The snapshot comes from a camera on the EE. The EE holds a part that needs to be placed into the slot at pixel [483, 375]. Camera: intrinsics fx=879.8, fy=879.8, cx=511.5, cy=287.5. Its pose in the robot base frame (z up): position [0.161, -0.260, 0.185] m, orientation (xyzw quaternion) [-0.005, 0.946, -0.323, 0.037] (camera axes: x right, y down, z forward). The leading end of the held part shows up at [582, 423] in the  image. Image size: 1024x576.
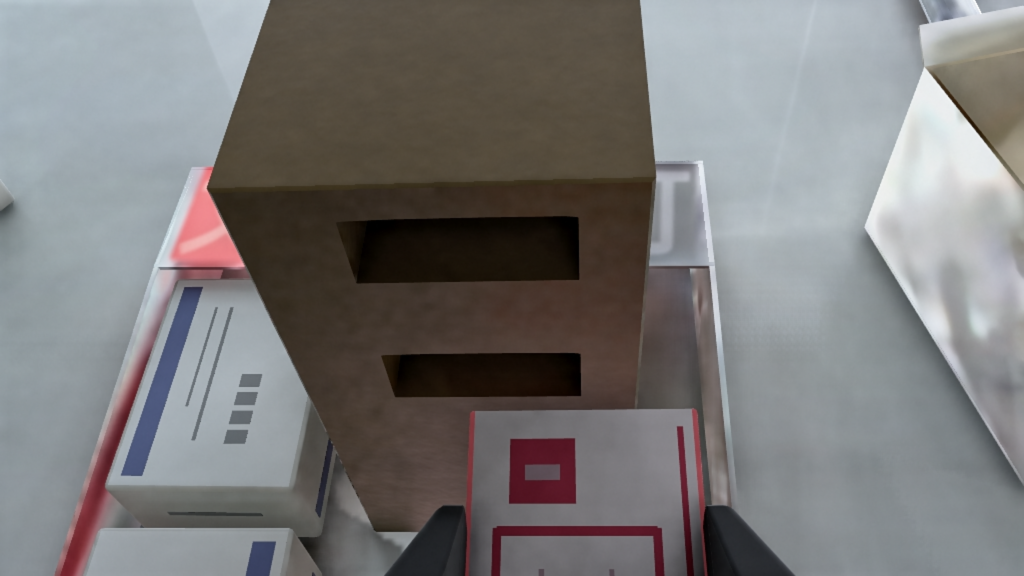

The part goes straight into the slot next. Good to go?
Not yet. Tilt the part's rear end 10° toward the viewer, pivoting on its leading end. Move the part 15 mm to the left and 11 mm away from the viewer. Then slide it straight in.
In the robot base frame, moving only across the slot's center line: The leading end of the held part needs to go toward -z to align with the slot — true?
Yes
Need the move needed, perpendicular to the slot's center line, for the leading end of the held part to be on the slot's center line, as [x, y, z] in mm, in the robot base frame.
[15.5, 0.0, -10.1]
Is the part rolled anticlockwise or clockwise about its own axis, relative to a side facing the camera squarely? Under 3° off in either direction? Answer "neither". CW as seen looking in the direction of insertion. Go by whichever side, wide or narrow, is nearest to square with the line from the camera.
neither
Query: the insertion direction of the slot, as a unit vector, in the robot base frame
[0.00, -1.00, 0.00]
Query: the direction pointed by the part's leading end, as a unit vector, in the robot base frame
[0.00, -0.98, 0.18]
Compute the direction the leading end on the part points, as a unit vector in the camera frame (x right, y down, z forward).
[0.02, -0.89, 0.46]
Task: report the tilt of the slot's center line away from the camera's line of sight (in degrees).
58
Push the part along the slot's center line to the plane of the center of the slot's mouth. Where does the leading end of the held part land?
[581, 338]
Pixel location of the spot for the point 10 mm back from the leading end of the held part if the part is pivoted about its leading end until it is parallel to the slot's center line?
[584, 491]
